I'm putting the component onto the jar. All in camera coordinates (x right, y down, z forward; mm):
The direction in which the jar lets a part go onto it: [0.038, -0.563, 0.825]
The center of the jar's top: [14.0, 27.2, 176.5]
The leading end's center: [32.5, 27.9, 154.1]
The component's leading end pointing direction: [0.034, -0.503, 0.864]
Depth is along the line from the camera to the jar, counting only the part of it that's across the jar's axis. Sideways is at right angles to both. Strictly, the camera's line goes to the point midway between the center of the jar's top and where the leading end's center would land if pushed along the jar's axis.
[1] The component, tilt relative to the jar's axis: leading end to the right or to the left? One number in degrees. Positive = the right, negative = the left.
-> -1

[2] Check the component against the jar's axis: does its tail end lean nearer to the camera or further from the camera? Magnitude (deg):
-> nearer, 4°

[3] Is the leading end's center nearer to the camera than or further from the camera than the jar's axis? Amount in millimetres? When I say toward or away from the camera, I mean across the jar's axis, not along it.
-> nearer, 8.9 mm

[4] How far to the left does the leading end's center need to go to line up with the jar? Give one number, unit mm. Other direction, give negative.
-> 20.9
